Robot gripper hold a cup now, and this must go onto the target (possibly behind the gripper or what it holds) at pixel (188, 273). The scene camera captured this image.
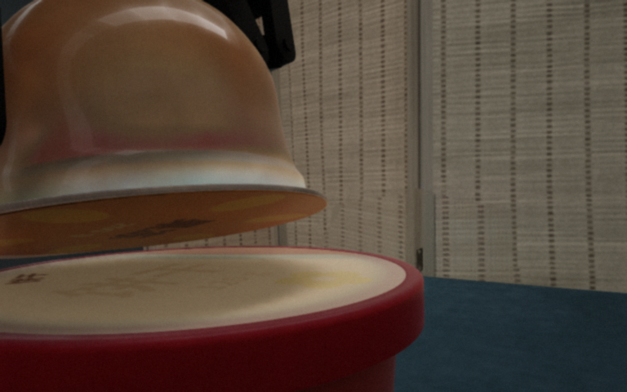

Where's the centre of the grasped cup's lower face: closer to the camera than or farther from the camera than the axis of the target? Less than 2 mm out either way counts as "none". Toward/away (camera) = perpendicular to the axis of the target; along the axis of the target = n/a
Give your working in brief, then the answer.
Leading end at (132, 232), target at (188, 273)
Gap along the axis ≈ 11.3 mm
Pushed straight on, it lands at (134, 279)
Its miss has a component of 2.3 px closer to the camera
Scale that way ≈ 0.64 px/mm
Offset = 2.3 / 0.64 = 3.6 mm
Final answer: Closer

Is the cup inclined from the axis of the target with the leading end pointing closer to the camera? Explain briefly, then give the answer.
If it were straight, the cup would be seen about 86° from end-on
It's seen about 97° from end-on
Its top leans 97 - 86 = 11° farther from the camera, so its leading end points closer to the camera
Final answer: Yes

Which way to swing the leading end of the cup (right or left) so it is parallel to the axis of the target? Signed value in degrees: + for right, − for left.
-4
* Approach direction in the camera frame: [0.02, 1.00, 0.02]
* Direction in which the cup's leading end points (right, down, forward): [0.14, 0.98, -0.15]
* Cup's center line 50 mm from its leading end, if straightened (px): (126, 27)
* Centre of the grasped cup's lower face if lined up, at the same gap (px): (187, 229)
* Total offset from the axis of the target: 13.7 mm
